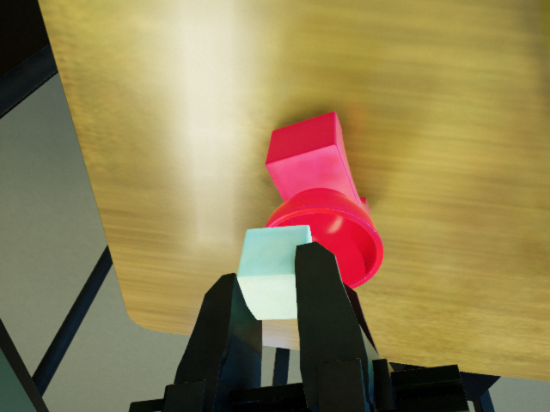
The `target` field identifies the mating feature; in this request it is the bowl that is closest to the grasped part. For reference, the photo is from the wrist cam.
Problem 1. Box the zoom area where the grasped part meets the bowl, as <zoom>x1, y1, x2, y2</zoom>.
<zoom>130, 90, 430, 390</zoom>
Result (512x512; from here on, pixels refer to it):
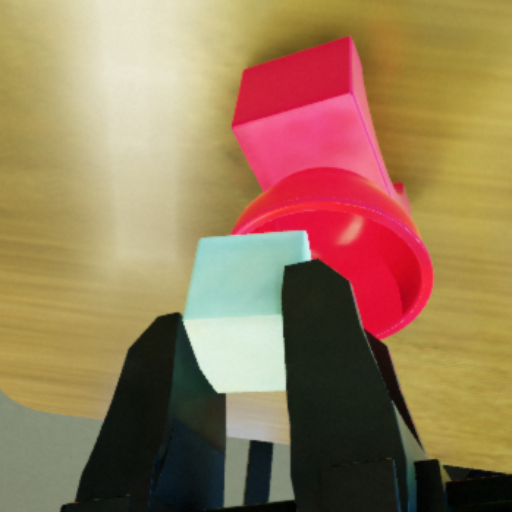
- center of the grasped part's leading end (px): [261, 271]

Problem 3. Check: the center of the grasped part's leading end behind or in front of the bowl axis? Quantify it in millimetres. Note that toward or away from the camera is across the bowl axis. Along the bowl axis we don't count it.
in front, 3 mm

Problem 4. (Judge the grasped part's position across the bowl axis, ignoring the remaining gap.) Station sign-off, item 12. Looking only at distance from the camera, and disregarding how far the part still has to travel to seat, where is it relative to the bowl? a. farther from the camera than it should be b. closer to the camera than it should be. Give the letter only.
b

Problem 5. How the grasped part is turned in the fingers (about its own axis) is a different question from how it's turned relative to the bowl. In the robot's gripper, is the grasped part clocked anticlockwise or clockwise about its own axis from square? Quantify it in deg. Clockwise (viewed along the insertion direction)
clockwise, 12.4°
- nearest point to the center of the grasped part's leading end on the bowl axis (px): [323, 284]
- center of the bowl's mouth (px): [323, 283]
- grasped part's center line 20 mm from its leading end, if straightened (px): [252, 344]

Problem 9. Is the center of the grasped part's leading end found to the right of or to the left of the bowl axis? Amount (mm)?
left, 14 mm
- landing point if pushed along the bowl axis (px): [261, 269]
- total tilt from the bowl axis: 1.1°
